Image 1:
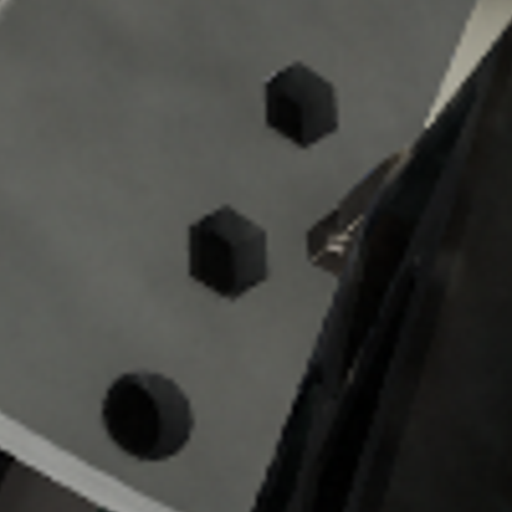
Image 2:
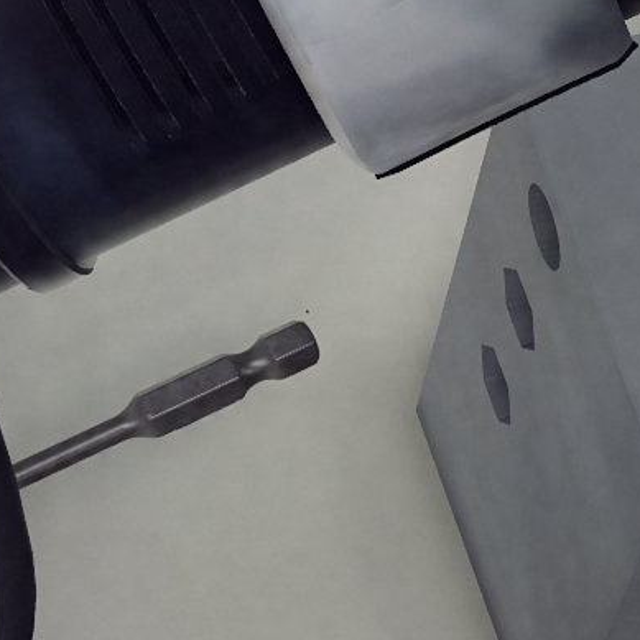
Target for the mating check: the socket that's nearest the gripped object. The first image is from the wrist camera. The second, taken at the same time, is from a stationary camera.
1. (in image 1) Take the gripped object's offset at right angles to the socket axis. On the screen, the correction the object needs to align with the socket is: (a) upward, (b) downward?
(a) upward

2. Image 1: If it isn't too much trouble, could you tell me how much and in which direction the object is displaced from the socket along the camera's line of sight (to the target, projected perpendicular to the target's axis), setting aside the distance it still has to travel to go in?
2 mm toward the camera

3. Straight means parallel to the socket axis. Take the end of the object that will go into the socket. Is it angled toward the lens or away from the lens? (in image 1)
Away from the lens

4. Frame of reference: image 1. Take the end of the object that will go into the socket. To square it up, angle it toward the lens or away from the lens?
Toward the lens

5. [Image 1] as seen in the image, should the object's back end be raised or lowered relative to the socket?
it should be lowered.
